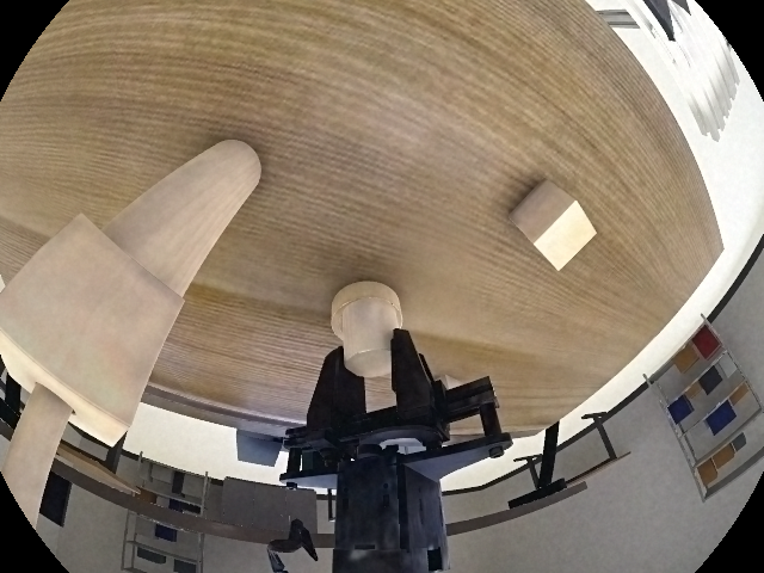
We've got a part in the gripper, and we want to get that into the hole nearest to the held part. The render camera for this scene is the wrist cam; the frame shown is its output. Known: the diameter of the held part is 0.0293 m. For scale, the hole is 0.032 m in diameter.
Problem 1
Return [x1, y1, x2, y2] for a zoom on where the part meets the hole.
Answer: [310, 270, 450, 410]
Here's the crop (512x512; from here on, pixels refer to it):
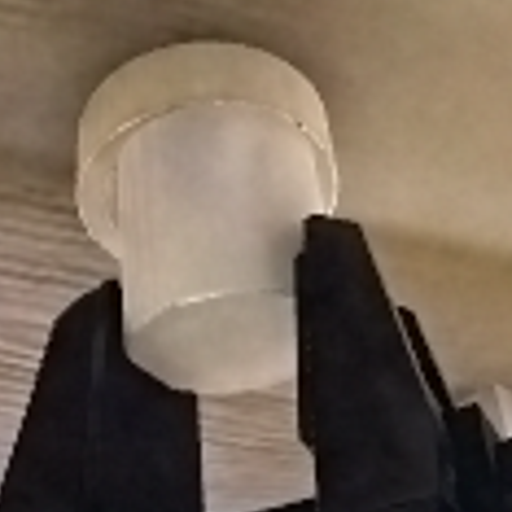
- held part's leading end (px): [215, 165]
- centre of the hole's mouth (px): [208, 201]
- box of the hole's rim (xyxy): [104, 125, 310, 266]
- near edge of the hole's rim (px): [201, 125]
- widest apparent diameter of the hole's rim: 206 px
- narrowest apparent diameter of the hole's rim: 140 px
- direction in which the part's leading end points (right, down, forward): [-0.11, -0.73, 0.67]
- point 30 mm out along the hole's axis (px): [221, 356]
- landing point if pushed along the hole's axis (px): [213, 150]
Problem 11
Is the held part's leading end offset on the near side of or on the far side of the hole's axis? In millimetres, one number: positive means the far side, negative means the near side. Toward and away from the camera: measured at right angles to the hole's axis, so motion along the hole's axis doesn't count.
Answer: -11
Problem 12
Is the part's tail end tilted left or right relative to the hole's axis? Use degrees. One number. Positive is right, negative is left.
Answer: 1
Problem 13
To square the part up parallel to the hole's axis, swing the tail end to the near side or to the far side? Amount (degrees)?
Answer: near side, 8°
